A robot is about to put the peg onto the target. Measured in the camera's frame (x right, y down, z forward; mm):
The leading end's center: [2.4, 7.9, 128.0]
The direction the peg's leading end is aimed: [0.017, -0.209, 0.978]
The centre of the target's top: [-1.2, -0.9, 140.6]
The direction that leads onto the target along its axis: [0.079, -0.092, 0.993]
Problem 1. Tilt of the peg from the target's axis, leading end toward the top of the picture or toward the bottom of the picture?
Up
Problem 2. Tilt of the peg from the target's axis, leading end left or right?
Left
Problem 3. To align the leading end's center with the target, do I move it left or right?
Left
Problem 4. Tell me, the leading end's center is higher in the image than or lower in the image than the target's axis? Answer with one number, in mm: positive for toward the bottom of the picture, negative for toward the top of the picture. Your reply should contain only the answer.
8
